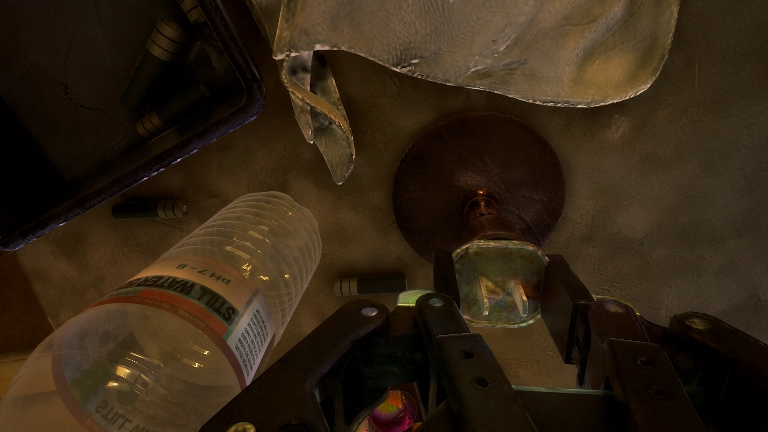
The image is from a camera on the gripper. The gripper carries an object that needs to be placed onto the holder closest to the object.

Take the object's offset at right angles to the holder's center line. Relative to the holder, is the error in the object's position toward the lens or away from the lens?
Away from the lens
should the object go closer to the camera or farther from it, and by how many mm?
closer to the camera, 2 mm
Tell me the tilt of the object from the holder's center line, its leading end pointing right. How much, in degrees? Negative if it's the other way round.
-1
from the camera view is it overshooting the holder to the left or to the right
to the left
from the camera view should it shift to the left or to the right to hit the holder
to the right
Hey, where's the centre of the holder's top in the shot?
(498, 269)
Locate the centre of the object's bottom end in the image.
(496, 282)
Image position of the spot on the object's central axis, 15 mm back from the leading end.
(503, 304)
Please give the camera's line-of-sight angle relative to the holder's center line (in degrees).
27 degrees
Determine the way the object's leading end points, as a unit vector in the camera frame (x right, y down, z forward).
[0.07, -0.34, 0.94]
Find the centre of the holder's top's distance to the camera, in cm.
17.9 cm
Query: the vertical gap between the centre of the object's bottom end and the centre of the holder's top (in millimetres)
7 mm
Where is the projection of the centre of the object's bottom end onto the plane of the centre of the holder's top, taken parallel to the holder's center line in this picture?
(494, 274)
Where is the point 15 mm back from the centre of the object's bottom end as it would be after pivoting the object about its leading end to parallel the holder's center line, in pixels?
(502, 303)
